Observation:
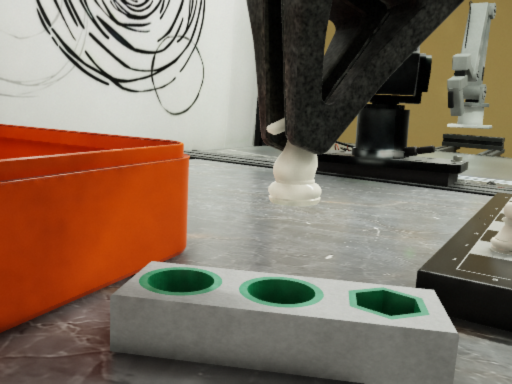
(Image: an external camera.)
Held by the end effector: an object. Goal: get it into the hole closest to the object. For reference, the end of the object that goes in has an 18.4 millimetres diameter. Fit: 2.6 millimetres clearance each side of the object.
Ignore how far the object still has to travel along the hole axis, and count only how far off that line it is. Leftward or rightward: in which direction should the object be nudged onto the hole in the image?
Leftward
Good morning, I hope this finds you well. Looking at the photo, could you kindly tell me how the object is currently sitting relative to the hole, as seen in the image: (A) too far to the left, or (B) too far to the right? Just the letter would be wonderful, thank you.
B
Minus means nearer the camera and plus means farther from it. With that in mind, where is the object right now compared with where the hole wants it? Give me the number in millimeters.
+5.4 mm
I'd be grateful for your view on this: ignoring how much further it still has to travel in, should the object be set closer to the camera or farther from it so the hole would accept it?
closer
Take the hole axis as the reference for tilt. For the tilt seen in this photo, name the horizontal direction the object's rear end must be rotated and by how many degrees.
Right, 2°
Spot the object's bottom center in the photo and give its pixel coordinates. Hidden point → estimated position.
[294, 201]
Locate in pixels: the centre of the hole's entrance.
[281, 290]
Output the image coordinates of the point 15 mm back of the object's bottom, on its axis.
[296, 158]
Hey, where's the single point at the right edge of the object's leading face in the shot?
[320, 202]
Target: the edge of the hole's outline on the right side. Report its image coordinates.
[315, 293]
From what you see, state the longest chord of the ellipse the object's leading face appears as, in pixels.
51 px
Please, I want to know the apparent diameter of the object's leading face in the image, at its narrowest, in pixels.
9 px
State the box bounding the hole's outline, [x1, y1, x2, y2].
[247, 279, 315, 304]
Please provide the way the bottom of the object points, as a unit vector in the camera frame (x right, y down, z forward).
[-0.03, 0.99, 0.16]
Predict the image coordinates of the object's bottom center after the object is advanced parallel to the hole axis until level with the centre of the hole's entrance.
[288, 286]
